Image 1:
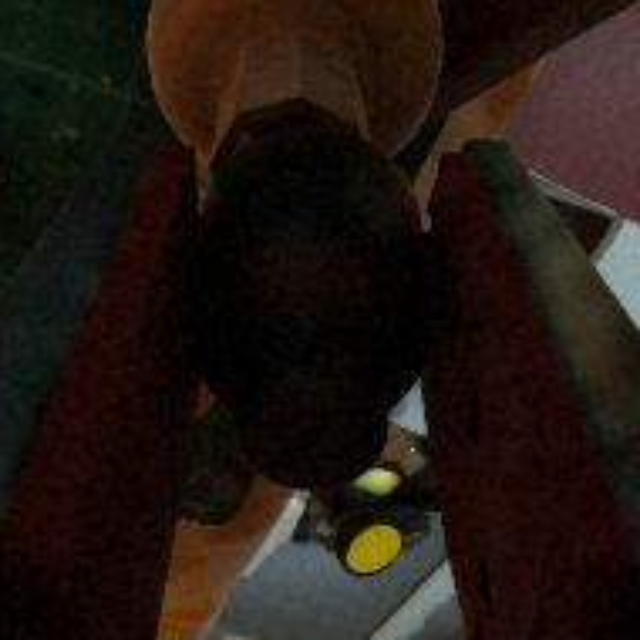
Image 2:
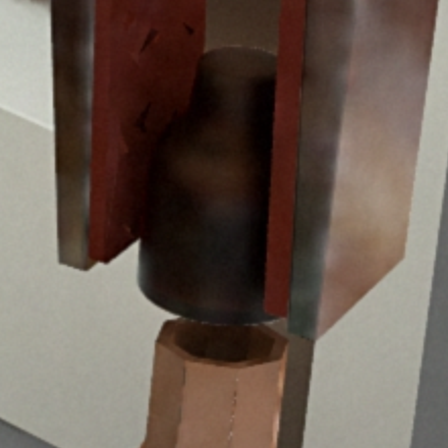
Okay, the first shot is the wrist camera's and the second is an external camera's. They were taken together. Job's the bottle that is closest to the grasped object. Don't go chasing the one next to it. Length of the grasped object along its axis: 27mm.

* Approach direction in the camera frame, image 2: [-0.13, 0.92, 0.36]
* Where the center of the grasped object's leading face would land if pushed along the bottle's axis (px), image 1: (310, 198)
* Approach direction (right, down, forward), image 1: [-0.01, -0.60, 0.80]
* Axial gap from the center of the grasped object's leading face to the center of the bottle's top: 4.9 mm
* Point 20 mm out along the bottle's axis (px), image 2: (240, 171)
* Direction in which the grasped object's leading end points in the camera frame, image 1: [0.00, -0.56, 0.83]
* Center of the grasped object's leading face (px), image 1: (310, 226)
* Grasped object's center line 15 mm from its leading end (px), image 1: (310, 326)
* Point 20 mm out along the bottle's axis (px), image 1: (287, 308)
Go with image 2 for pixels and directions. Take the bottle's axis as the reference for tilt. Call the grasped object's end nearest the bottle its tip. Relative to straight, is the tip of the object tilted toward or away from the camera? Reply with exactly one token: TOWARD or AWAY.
AWAY
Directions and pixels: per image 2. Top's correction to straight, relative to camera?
3° away from the camera.
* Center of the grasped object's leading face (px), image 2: (224, 287)
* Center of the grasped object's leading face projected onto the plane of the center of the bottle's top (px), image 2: (219, 327)
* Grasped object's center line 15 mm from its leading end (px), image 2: (234, 164)
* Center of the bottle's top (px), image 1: (292, 172)
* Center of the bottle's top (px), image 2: (222, 339)
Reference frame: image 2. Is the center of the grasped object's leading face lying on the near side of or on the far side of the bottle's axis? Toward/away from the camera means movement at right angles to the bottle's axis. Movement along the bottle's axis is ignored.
Far side
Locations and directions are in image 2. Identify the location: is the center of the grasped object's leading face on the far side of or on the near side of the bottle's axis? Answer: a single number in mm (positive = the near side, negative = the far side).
-3.1
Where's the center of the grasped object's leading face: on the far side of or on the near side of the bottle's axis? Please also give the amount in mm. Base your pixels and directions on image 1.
Far side, 2.6 mm
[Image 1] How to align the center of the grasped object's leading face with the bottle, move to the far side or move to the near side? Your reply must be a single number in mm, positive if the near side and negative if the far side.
+2.6
